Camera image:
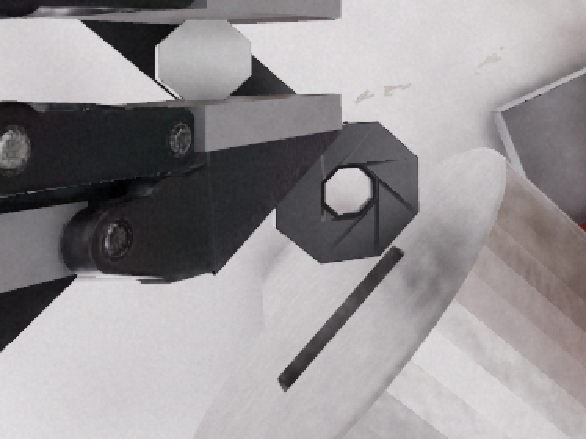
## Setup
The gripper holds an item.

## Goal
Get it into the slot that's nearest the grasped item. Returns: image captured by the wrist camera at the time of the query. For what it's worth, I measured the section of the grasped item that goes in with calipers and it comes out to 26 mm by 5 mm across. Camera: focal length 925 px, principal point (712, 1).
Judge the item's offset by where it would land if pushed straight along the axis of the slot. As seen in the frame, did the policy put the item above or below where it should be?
Above
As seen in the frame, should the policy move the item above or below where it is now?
Below
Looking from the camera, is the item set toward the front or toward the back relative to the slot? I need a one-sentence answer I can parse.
It is set toward the front.
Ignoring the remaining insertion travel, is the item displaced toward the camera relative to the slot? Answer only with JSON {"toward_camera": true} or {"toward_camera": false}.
{"toward_camera": true}
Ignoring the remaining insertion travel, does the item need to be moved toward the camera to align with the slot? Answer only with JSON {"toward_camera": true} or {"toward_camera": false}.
{"toward_camera": false}
